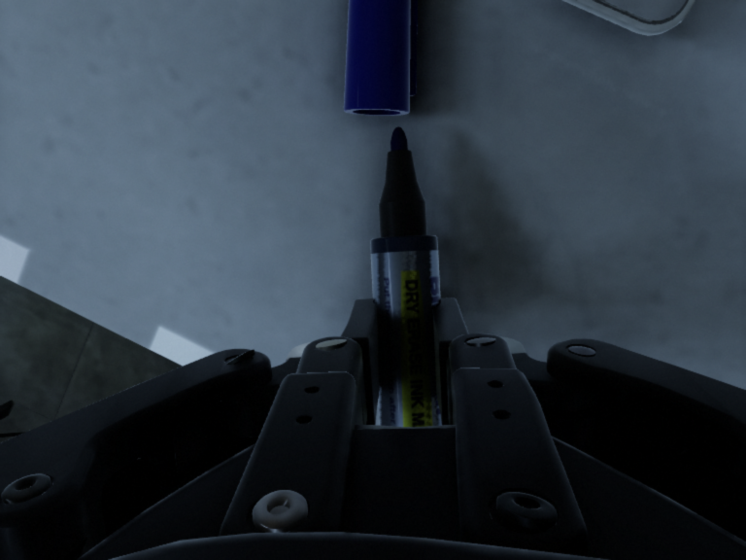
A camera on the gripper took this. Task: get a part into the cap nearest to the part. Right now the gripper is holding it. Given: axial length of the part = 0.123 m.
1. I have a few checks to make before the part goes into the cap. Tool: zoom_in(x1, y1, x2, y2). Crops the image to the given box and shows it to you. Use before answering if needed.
zoom_in(290, 30, 470, 210)
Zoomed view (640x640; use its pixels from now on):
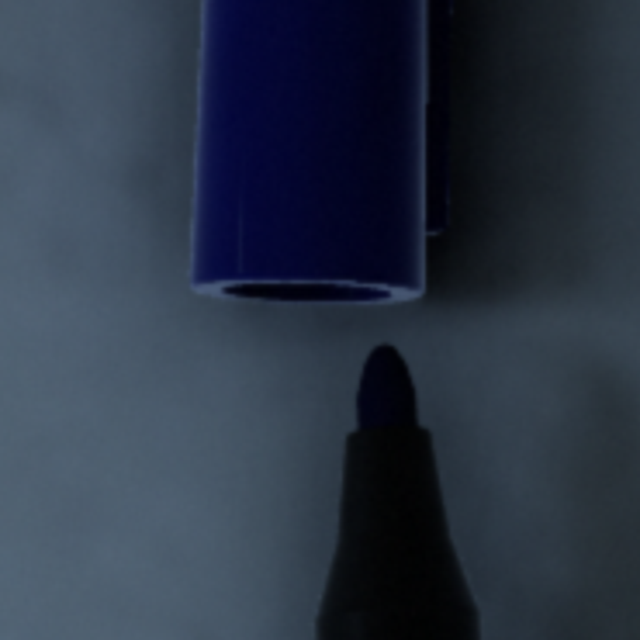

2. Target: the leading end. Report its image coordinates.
(383, 343)

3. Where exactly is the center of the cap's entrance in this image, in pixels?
(306, 292)

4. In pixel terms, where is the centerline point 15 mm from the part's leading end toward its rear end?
(393, 539)

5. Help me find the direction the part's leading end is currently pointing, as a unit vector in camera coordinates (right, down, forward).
[-0.05, -1.00, -0.02]

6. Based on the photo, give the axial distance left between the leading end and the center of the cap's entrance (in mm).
4.2

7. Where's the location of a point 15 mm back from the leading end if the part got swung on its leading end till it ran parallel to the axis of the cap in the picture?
(376, 541)

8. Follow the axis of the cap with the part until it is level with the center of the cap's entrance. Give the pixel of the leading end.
(385, 286)

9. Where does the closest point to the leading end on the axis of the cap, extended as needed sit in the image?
(305, 347)

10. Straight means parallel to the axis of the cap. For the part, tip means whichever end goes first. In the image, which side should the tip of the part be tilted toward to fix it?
Right

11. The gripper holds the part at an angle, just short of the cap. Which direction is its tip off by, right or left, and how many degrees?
Left, 4.6 degrees

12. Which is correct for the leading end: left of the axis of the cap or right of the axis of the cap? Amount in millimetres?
6.1 mm right

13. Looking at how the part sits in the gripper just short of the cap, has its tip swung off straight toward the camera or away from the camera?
Its tip has swung 9.7° away from the camera.

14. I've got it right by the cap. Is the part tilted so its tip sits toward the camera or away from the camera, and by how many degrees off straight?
Tip away from the camera, 9.7°

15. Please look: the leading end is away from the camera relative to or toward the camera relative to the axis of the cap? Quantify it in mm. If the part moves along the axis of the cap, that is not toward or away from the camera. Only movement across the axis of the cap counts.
Can't tell exactly from this view: somewhere between 8.0 mm toward and 3.0 mm away. I'd look again from closer, or from another side.
